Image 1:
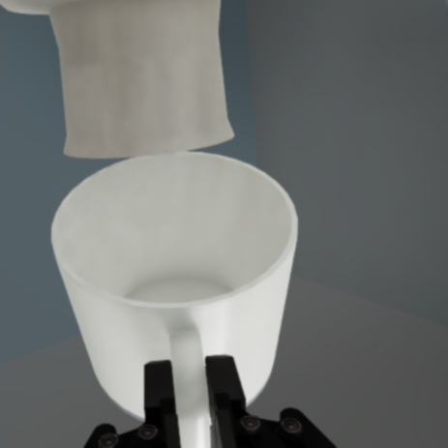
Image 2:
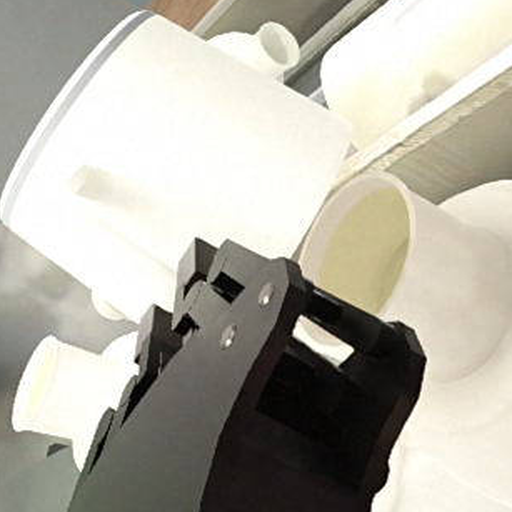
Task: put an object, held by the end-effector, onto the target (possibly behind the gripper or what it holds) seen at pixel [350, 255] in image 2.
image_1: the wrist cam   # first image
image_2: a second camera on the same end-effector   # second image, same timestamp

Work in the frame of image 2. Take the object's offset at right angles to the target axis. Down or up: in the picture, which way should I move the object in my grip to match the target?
up
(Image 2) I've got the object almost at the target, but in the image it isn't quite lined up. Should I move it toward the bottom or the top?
top
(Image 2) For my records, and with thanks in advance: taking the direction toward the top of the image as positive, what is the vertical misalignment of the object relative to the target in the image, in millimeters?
-5.5 mm
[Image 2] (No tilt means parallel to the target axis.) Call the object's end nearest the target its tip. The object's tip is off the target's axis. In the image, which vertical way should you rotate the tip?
Up
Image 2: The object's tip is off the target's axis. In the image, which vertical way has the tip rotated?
Down
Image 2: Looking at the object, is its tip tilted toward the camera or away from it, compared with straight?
toward
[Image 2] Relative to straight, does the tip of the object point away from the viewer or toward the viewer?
toward
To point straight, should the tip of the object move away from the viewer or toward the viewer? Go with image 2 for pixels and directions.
away
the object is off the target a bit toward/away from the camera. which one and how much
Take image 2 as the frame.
away, 2.6 mm
